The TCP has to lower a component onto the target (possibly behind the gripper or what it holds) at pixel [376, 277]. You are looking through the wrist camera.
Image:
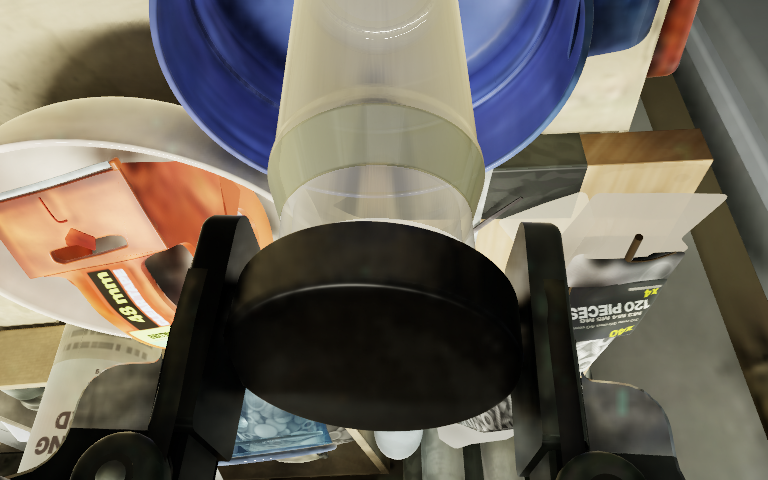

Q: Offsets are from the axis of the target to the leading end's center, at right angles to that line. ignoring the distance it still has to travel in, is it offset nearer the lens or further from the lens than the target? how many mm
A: nearer the lens, 7 mm
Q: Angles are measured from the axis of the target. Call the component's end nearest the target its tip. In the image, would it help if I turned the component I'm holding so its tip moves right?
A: No
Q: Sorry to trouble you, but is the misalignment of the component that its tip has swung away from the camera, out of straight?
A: Yes
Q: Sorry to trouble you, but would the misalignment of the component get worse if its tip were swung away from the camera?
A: Yes
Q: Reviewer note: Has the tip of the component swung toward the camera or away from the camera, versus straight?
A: The tip has swung 7.2° away from the camera.
